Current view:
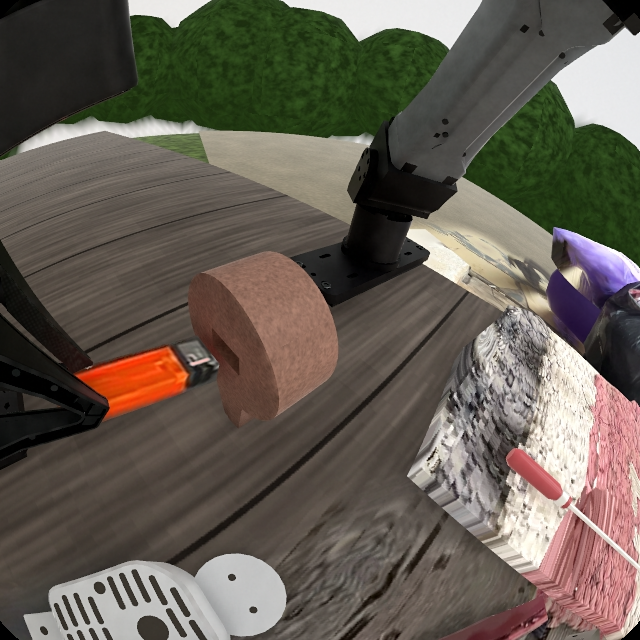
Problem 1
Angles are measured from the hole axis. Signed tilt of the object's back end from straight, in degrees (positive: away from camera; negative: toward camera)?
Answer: -10.2°
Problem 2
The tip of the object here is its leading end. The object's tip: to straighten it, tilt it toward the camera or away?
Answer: Toward, by 10.2°.
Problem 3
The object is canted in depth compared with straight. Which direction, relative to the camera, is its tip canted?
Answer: Away from the camera
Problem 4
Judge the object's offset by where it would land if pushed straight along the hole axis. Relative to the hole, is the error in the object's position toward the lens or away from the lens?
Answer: Away from the lens
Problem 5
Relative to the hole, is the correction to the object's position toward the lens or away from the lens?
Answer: Toward the lens
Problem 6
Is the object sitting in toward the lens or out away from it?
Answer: out
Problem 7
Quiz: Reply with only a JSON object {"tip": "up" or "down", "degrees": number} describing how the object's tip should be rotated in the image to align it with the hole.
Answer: {"tip": "up", "degrees": 8.5}
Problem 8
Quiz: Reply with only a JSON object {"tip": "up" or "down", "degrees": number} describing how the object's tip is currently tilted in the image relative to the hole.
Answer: {"tip": "down", "degrees": 8.5}
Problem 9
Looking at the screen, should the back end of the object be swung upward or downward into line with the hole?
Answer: downward
